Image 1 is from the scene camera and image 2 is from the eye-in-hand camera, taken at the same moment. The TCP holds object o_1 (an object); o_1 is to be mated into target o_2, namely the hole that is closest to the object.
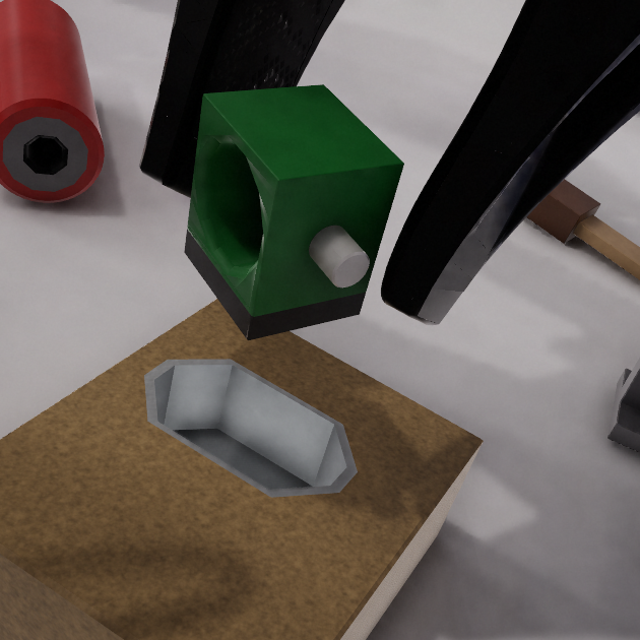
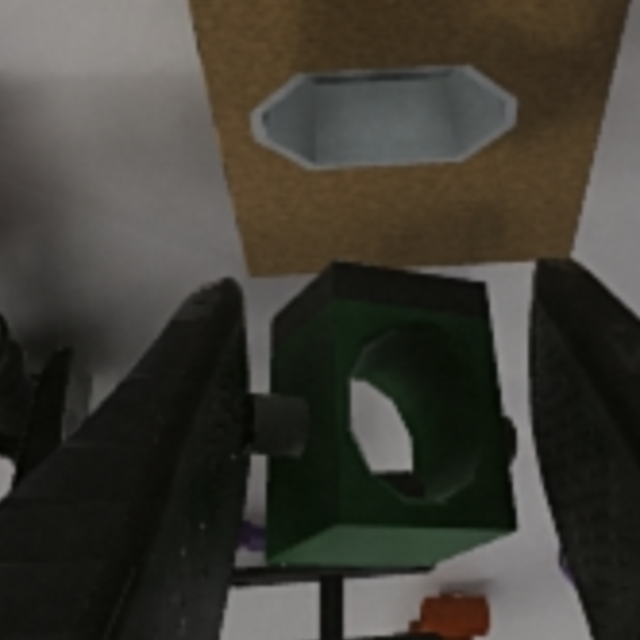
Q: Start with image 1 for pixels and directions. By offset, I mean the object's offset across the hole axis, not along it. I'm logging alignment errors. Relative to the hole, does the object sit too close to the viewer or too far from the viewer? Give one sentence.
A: It sits too far from the viewer.
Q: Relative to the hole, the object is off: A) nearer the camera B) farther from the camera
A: B
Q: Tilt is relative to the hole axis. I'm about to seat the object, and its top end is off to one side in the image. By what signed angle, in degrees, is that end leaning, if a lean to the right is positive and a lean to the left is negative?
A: -2°
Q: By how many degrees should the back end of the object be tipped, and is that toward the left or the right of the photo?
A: 2°, toward the right.
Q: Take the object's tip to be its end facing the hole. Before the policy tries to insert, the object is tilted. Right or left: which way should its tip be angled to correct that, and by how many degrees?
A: Left, 2 degrees
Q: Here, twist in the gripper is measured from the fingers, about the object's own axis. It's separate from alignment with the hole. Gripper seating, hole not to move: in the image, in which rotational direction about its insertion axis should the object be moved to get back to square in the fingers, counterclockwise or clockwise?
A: Counterclockwise
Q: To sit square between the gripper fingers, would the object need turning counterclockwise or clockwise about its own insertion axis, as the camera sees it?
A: Counterclockwise
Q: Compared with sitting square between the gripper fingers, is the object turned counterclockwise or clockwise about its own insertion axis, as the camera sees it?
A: Clockwise
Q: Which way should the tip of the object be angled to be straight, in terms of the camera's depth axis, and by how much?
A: Toward the camera, 5°
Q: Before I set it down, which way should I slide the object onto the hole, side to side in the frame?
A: Right
